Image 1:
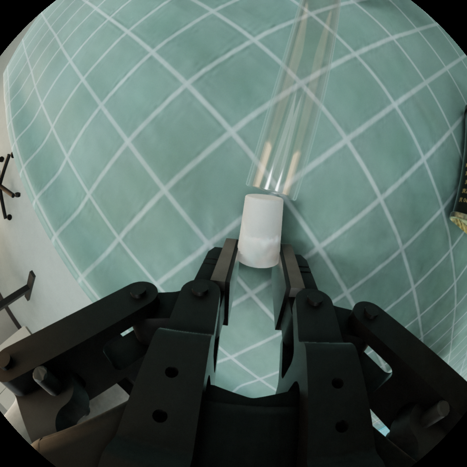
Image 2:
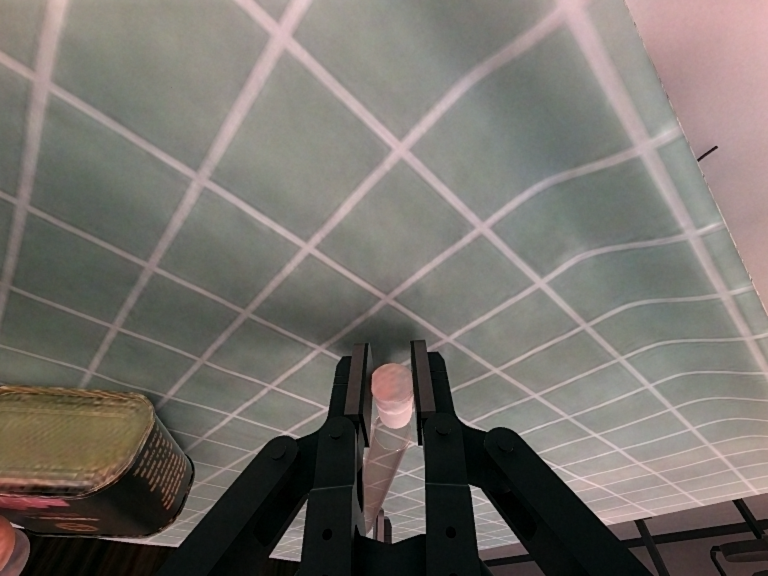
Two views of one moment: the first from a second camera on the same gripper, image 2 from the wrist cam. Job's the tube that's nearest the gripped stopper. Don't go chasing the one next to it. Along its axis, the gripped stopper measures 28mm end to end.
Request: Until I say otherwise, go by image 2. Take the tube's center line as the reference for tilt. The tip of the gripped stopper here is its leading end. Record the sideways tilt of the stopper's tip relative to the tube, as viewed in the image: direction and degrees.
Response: Right, 11.8°
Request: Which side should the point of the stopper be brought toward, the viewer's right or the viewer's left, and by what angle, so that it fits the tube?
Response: The viewer's left, 11.8°
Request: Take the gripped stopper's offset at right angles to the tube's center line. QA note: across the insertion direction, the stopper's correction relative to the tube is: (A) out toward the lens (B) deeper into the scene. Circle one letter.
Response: A
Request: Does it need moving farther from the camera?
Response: No.
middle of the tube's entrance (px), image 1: (270, 192)
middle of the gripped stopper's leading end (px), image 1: (264, 196)
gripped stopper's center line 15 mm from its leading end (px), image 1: (260, 231)
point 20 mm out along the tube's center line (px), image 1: (255, 240)
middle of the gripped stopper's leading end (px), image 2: (395, 413)
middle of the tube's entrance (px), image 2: (392, 429)
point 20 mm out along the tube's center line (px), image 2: (398, 410)
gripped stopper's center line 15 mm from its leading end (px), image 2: (393, 397)
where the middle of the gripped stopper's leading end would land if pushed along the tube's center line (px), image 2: (394, 416)
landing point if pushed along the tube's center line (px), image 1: (266, 190)
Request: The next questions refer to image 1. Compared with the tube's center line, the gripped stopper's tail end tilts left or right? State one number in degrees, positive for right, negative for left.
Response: 11.3
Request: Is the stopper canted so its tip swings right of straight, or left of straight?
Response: Left
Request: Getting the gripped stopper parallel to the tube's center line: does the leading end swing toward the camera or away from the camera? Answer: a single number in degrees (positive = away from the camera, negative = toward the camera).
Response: 3.7
